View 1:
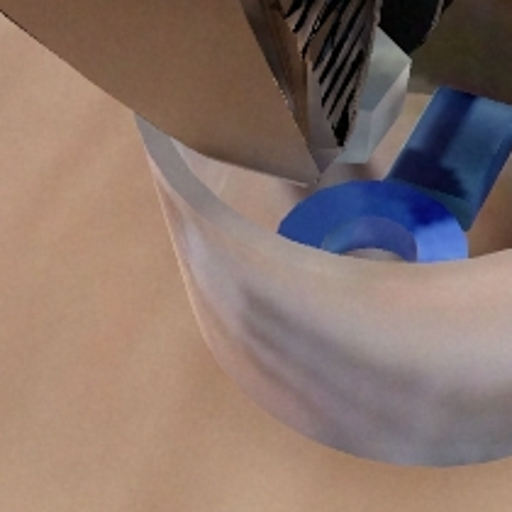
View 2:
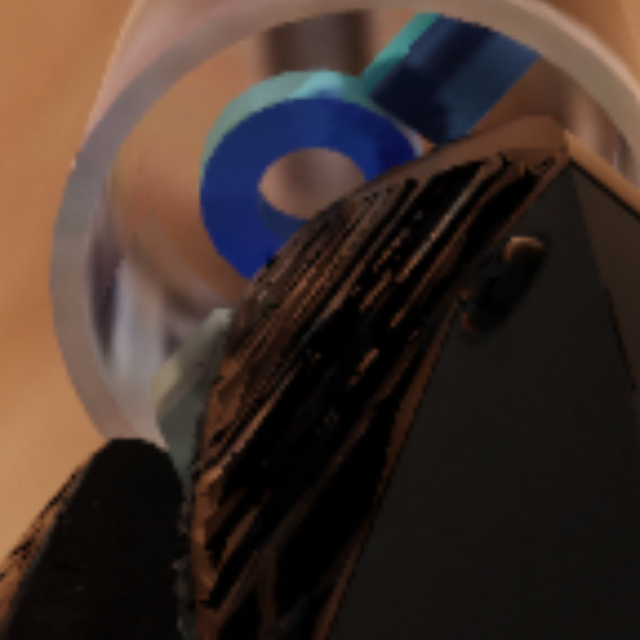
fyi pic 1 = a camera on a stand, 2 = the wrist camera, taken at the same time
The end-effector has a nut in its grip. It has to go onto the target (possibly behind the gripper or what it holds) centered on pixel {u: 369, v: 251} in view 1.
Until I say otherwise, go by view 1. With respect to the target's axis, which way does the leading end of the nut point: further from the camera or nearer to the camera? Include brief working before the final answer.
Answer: Leading end at [315, 108]
10 mm back along its center line: [328, 3]
If it were straight, that would be at [312, 6]
The difference has a component of 3.9 px further from the camera
At about 9.4 px/mm, that's 3.9 / 9.4 = 0.4 mm
Its tail end leans asin(0.4 / 10) = 2° that way, so its leading end points nearer to the camera
Final answer: Nearer

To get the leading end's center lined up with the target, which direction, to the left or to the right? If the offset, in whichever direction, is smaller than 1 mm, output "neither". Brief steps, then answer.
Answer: Leading end at [315, 108], target at [369, 251]
Gap along the axis ≈ 19.8 mm
Pushed straight on, it lands at [319, 286]
Its miss has a component of 51.0 px to the left
Scale that way ≈ 12.48 px/mm
Offset = 51.0 / 12.48 = 4.1 mm
Final answer: Right

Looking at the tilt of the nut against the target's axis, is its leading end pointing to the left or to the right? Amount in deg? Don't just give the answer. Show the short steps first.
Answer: Leading end at [315, 108]
10 mm back along its center line: [328, 3]
If it were straight, that would be at [312, 6]
The difference has a component of 15.5 px to the right
At about 14.21 px/mm, that's 15.5 / 14.21 = 1.1 mm
Its tail end leans asin(1.1 / 10) = 6° that way, so its leading end points to the left
Final answer: 6° left

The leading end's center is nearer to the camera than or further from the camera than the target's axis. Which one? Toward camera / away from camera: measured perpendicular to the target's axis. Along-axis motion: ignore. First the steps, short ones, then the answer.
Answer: View 1: leading end at [315, 108], target at [369, 251]
View 2: leading end at [249, 389], target at [313, 198]
Let g be the gap along the axis, d the offset away from view 1's camera, and s the offset to the right in view 1
s ≈ -4.1 mm
In view 1 it looks 10.4 mm out along the axis: 0.67 g + 0.75 d + 0.01 s = 10.4
In view 2 it looks 11.6 mm out along the axis: 0.49 g - 0.82 d + 0.29 s = 11.6
Solving: g = 19.8 mm, d = -3.8 mm
Final answer: Nearer

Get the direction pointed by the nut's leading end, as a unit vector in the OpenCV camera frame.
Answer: [-0.06, 0.78, 0.62]

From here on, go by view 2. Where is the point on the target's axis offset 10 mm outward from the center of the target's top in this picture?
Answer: [319, 273]

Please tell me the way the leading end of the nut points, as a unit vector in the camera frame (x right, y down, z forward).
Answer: [-0.19, -0.40, 0.90]

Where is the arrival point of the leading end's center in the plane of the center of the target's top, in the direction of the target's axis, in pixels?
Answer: [244, 232]
